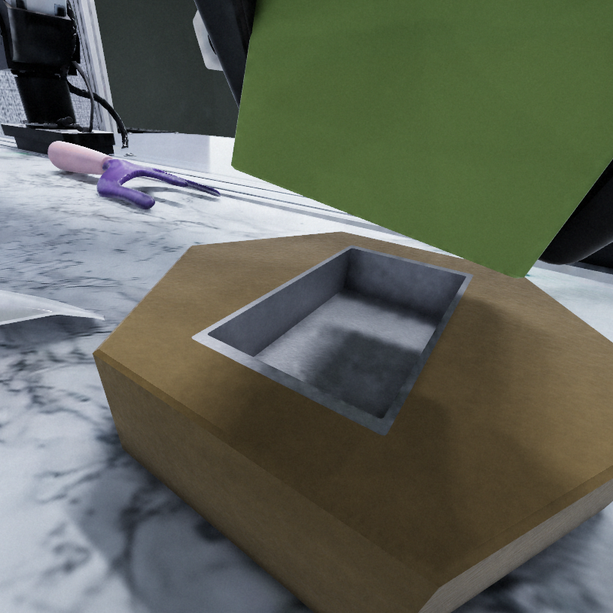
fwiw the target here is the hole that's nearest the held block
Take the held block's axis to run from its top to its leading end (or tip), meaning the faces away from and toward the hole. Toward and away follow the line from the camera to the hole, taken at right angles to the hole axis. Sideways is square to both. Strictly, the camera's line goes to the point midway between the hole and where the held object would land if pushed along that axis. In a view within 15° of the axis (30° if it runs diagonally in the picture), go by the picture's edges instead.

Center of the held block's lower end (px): (418, 197)
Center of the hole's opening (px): (360, 299)
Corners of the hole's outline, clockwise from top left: (206, 334), (351, 247), (466, 276), (382, 420)
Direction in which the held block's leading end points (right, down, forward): [-0.22, 0.79, 0.57]
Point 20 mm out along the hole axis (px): (382, 206)
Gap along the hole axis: 23.1 mm
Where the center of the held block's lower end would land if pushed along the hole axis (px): (384, 315)
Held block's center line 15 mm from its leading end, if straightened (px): (449, 85)
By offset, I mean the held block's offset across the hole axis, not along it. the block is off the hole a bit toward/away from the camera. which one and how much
toward, 5.1 mm
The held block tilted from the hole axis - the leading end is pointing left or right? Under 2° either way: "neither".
Left
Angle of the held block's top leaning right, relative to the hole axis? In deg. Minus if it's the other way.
10
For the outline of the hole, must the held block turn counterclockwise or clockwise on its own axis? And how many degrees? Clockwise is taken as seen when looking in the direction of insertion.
Clockwise, 2°
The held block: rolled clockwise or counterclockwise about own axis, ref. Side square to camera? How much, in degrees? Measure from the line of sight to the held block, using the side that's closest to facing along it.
Clockwise, 10°
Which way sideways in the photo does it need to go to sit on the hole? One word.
left
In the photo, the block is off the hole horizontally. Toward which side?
The right side
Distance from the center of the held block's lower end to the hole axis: 7.6 mm
